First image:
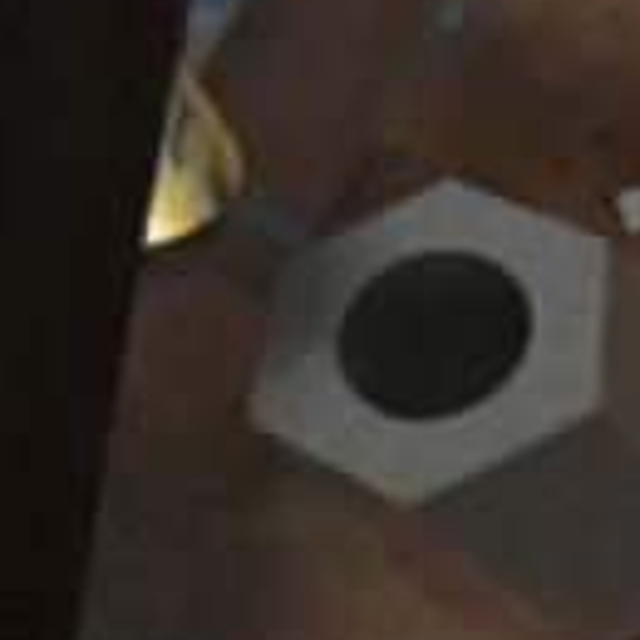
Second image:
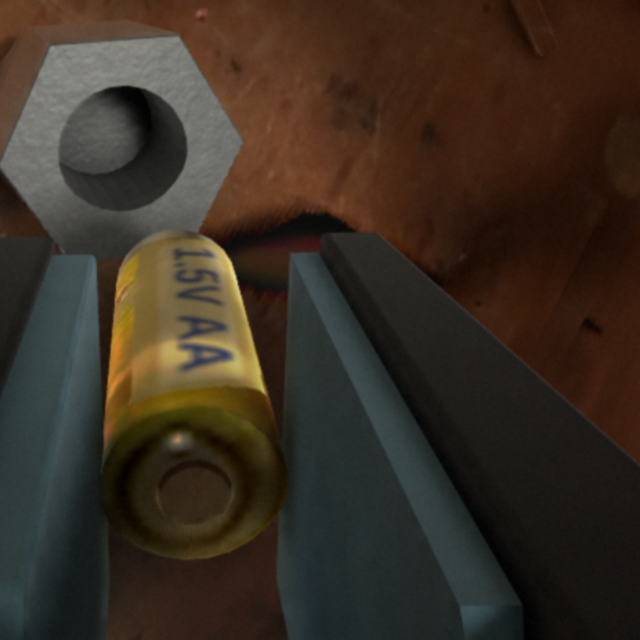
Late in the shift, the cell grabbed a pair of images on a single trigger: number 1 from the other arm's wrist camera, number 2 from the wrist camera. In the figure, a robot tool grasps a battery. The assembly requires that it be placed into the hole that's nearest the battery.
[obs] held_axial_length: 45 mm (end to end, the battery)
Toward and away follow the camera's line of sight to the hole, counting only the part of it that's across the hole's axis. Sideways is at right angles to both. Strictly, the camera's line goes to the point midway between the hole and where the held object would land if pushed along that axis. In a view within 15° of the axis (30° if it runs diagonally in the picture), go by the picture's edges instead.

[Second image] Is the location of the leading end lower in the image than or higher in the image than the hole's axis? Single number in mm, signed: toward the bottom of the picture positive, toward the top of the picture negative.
10.6
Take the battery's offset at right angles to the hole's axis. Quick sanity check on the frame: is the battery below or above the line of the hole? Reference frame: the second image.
Below
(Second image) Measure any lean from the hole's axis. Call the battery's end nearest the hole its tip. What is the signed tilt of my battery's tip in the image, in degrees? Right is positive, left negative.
10.9°
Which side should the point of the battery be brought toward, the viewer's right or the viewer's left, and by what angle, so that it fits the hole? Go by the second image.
The viewer's left, 10.9°
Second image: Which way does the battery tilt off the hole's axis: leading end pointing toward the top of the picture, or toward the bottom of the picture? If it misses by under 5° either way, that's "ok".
ok
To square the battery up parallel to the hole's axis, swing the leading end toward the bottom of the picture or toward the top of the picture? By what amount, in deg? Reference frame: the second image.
1.3° down
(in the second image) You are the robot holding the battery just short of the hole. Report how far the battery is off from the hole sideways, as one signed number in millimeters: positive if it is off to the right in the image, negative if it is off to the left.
+1.4 mm
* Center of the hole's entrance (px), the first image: (427, 334)
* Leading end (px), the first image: (160, 188)
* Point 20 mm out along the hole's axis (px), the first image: (329, 227)
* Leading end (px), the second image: (176, 284)
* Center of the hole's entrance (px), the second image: (123, 153)
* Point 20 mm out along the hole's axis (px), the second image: (150, 182)
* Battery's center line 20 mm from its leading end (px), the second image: (182, 354)
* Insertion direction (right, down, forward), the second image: [-0.21, -0.36, 0.91]
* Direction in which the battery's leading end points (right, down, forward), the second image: [-0.02, -0.39, 0.92]
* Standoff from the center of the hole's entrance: 28.2 mm
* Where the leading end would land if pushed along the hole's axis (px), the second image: (134, 224)
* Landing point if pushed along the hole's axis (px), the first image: (312, 345)
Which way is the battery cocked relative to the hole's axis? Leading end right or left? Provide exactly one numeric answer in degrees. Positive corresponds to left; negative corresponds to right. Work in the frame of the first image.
6.9
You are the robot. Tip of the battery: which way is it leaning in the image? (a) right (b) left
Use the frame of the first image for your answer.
b
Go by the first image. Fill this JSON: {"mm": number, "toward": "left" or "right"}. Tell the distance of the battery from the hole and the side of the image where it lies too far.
{"mm": 8.4, "toward": "left"}
